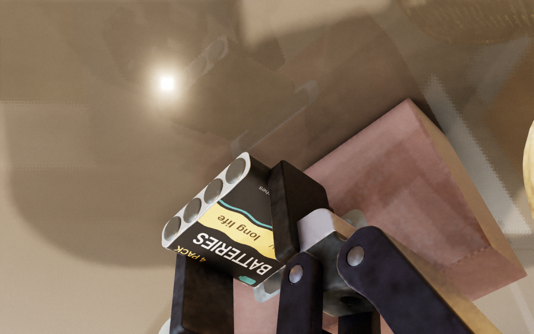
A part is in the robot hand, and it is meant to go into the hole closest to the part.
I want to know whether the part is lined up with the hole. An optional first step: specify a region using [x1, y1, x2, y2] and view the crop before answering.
[160, 114, 380, 334]
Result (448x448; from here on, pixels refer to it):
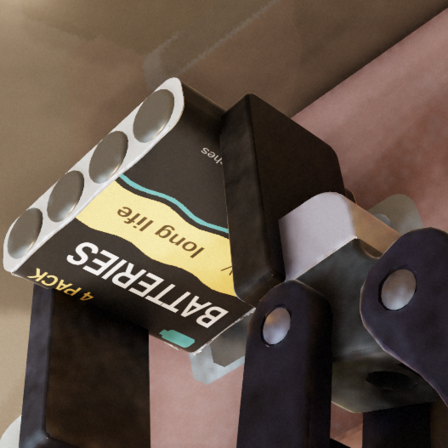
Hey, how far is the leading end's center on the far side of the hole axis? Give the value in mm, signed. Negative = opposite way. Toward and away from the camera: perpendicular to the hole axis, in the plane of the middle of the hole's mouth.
-0.2
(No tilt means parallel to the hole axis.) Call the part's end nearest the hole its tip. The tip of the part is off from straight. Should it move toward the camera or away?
away
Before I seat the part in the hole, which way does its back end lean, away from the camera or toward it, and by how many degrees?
Away from the camera, by 7 degrees.
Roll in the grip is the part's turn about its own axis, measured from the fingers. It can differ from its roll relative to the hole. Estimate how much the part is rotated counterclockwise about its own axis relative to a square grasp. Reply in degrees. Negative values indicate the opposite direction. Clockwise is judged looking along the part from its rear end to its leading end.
2
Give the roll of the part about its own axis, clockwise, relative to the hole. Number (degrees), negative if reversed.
-4
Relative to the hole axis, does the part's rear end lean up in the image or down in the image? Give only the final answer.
up
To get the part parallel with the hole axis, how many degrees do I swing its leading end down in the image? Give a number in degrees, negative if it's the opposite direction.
-2
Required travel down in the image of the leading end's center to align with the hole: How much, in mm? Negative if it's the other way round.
0.4
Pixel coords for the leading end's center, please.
[268, 275]
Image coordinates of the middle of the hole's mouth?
[297, 292]
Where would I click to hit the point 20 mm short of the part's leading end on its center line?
[188, 232]
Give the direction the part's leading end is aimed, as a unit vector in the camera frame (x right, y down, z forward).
[0.71, 0.46, 0.53]
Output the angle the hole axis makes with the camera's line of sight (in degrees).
42
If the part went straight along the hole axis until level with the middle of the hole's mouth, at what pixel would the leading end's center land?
[299, 290]
